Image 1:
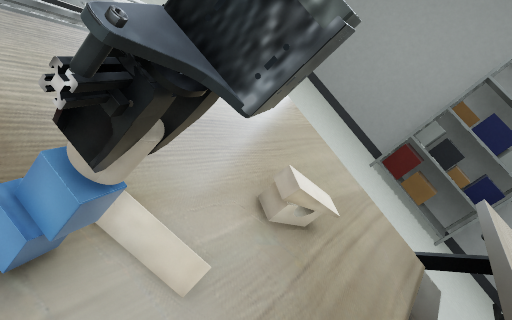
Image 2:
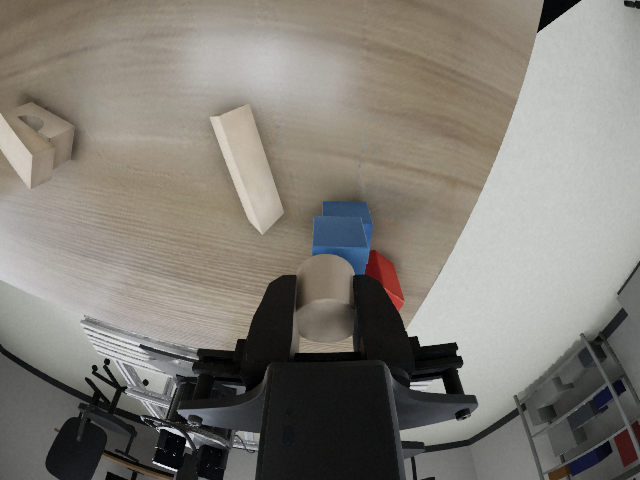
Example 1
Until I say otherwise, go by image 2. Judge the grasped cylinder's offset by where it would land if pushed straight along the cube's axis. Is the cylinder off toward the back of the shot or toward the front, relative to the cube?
Toward the back

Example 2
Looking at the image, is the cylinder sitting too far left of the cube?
Yes

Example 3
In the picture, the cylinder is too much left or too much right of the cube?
Too much left
